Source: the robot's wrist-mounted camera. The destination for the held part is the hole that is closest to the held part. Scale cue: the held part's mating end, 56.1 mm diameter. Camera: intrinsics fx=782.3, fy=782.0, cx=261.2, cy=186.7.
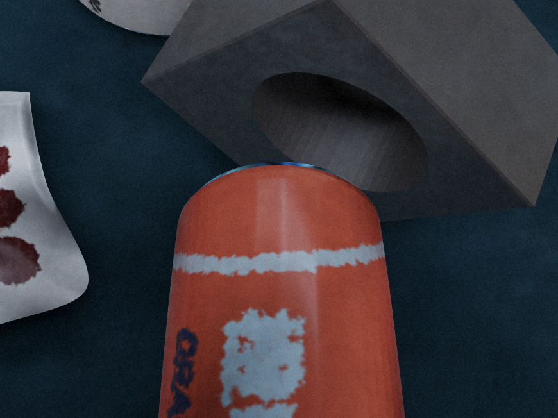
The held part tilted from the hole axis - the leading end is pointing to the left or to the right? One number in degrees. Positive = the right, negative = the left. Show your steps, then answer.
Leading end at x=278, y=213
50 mm back along its center line: x=280, y=390
If it were straight, that would be at x=195, y=379
The difference has a component of 80.2 px to the right
At about 4.13 px/mm, that's 80.2 / 4.13 = 19.4 mm
Its rear end leans asin(19.4 / 50) = 23° that way, so its leading end points to the left
Answer: -23
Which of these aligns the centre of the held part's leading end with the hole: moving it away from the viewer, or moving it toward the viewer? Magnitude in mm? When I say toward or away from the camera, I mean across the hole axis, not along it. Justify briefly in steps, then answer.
Leading end at x=278, y=213, hole at x=337, y=136
Gap along the axis ≈ 34.4 mm
Pushed straight in, it lands at x=326, y=117
Its miss has a component of 12.8 px toward the viewer
Scale that way ≈ 1.73 px/mm
Offset = 12.8 / 1.73 = 7.4 mm
Answer: Away, 7.4 mm
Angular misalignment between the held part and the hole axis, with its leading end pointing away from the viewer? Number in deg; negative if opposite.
+13
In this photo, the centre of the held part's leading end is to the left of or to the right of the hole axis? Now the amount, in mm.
Left, 5.3 mm
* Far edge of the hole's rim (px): x=317, y=174
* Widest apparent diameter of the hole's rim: 189 px
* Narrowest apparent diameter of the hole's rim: 96 px
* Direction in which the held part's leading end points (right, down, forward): [0.00, -0.82, 0.57]
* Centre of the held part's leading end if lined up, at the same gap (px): x=290, y=231
